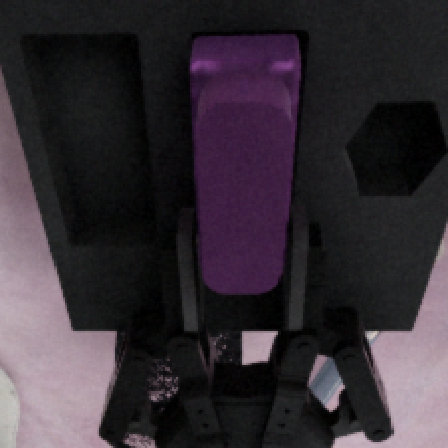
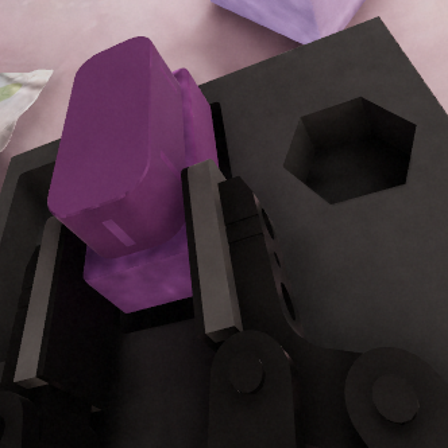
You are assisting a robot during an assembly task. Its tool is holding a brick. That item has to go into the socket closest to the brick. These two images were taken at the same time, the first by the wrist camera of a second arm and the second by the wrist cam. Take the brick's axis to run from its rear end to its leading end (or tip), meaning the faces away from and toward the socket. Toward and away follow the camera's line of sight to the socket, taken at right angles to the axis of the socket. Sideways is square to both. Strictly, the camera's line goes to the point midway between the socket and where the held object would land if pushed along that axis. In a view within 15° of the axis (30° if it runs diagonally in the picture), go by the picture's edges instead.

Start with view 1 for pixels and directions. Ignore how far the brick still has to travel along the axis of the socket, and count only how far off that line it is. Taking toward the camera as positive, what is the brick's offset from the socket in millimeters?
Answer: 1.5 mm
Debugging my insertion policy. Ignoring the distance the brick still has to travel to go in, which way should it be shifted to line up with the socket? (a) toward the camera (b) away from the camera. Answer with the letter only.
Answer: b
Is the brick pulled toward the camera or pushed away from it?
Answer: pulled
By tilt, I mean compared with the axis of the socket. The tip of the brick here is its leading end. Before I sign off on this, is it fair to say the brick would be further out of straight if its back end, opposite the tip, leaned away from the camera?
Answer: No
